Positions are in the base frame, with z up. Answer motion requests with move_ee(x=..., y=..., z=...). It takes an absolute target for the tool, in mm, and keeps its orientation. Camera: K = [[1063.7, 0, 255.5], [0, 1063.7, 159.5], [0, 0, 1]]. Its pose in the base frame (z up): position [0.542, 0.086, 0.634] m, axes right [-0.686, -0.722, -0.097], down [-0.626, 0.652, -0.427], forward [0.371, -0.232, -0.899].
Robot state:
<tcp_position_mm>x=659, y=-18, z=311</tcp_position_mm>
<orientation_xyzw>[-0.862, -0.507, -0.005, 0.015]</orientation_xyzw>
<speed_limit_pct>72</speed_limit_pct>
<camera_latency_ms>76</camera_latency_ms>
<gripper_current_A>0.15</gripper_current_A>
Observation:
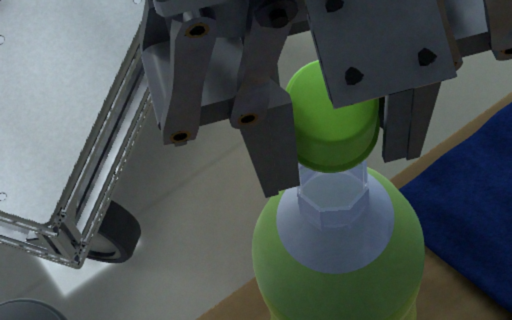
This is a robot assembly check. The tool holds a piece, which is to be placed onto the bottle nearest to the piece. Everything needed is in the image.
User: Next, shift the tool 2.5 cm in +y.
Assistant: move_ee(x=659, y=7, z=311)
